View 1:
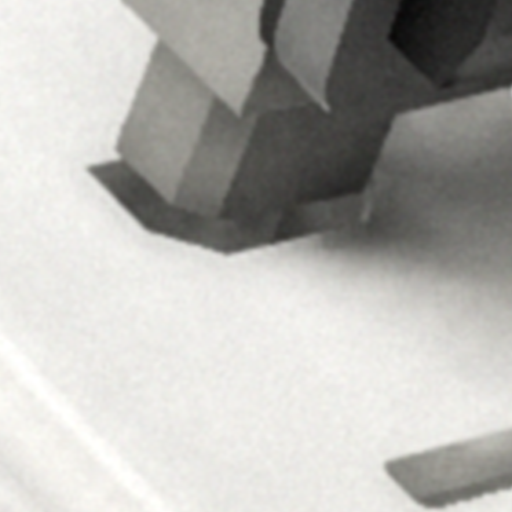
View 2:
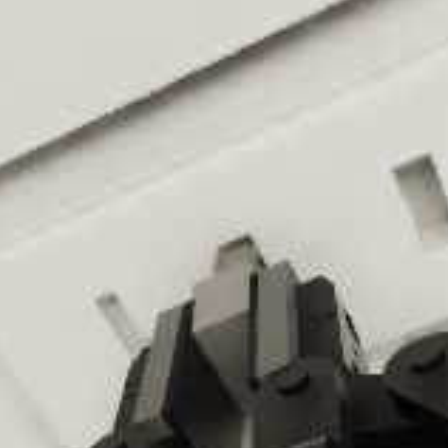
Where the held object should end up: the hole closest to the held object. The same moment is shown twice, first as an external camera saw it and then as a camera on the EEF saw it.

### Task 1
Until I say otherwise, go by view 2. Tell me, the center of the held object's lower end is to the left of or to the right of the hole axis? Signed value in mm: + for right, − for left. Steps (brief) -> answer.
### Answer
Leading end at (248, 284), hole at (247, 283)
Gap along the axis ≈ 1.2 mm
Pushed straight in, it lands at (248, 282)
Its miss has a component of 1.2 px right
Scale that way ≈ 5.12 px/mm
Offset = 1.2 / 5.12 = 0.2 mm
=> 0.2
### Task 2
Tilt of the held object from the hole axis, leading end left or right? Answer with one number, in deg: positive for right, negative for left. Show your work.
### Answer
Leading end at (248, 284)
10 mm back along its center line: (248, 313)
If it were straight, that would be at (247, 310)
The difference has a component of 1.7 px right
At about 5.38 px/mm, that's 1.7 / 5.38 = 0.3 mm
Its tail end leans asin(0.3 / 10) = 2° that way, so its leading end points left
=> -2
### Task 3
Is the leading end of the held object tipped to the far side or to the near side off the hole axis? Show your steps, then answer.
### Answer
If it were straight, the held object would be seen about 28° from end-on
It's seen about 32° from end-on
Its tail end leans 32 - 28 = 4° to the far side, so its leading end points to the near side
=> near side
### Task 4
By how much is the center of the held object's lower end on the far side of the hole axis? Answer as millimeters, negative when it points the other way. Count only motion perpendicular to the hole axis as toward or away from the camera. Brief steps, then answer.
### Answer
View 2: leading end at (248, 284), hole at (247, 283)
View 1: leading end at (250, 168), hole at (249, 185)
Let g be the gap along the axis, d the offset away from view 2's camera, and s the offset to the right in view 2
s ≈ 0.2 mm
In view 2 it looks 0.3 mm out along the axis: 0.47 g + 0.88 d = 0.3
In view 1 it looks 1.0 mm out along the axis: 0.83 g + 0.19 d + 0.52 s = 1.0
Solving: g = 1.1 mm, d = -0.3 mm
=> -0.3
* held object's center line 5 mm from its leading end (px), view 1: (277, 103)
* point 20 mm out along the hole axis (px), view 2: (244, 336)
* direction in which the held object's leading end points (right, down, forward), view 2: [0.00, -0.61, 0.79]
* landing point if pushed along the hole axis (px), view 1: (245, 183)
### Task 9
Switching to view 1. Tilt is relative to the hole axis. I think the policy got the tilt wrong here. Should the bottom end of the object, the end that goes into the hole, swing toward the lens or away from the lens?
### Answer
away
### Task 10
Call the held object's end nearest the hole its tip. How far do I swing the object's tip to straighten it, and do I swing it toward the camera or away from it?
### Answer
3°, away from the camera
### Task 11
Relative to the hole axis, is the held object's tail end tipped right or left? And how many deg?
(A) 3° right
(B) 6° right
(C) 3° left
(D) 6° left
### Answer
A
